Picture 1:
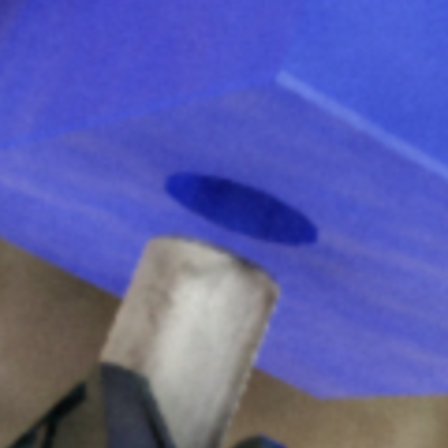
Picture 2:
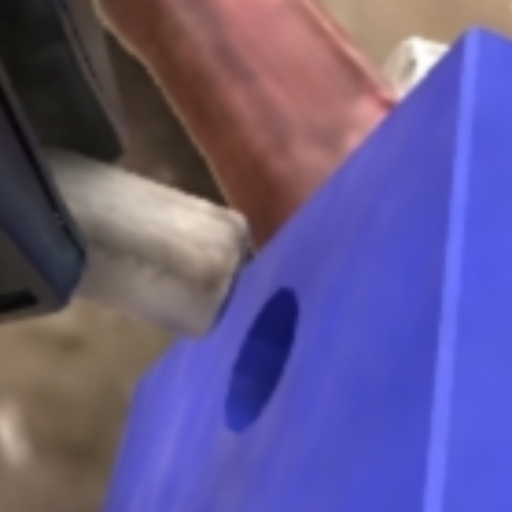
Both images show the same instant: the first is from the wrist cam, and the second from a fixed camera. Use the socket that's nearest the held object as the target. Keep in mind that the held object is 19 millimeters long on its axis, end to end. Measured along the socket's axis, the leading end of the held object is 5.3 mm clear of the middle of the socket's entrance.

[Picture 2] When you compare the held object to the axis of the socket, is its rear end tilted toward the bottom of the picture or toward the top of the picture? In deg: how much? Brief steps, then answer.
Leading end at [224, 280]
10 mm back along its center line: [96, 233]
If it were straight, that would be at [99, 228]
The difference has a component of 5.6 px toward the bottom of the picture
At about 13.85 px/mm, that's 5.6 / 13.85 = 0.4 mm
Its rear end leans asin(0.4 / 10) = 2° that way, so its leading end points toward the top of the picture
Answer: 2° down
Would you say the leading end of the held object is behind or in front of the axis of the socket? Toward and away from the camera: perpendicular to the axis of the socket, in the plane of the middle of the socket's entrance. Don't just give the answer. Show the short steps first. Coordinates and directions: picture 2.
Picture 2: leading end at [224, 280], socket at [260, 359]
Picture 1: leading end at [217, 258], socket at [241, 209]
Let g be the gap along the axis, d the offset away from picture 2's camera, and s the offset downward in picture 2
s ≈ -4.4 mm
In picture 2 it looks 4.4 mm out along the axis: 0.95 g + 0.3 d + 0.01 s = 4.4
In picture 1 it looks -0.4 mm across the axis (right is positive): -0.86 d + 0.51 s = -0.4
Solving: g = 5.4 mm, d = -2.1 mm
Answer: In front
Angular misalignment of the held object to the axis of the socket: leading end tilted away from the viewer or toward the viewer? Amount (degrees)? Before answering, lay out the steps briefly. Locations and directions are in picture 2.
If it were straight, the held object would be seen about 76° from end-on
It's seen about 78° from end-on
Its rear end leans 78 - 76 = 2° away from the viewer, so its leading end points toward the viewer
Answer: 2° toward
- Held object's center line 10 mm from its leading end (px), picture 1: [164, 393]
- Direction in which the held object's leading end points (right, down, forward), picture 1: [0.34, -0.89, 0.29]
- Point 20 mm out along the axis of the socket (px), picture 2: [14, 259]
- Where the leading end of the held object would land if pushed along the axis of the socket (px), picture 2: [290, 308]
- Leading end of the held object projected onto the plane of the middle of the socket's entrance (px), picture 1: [243, 189]
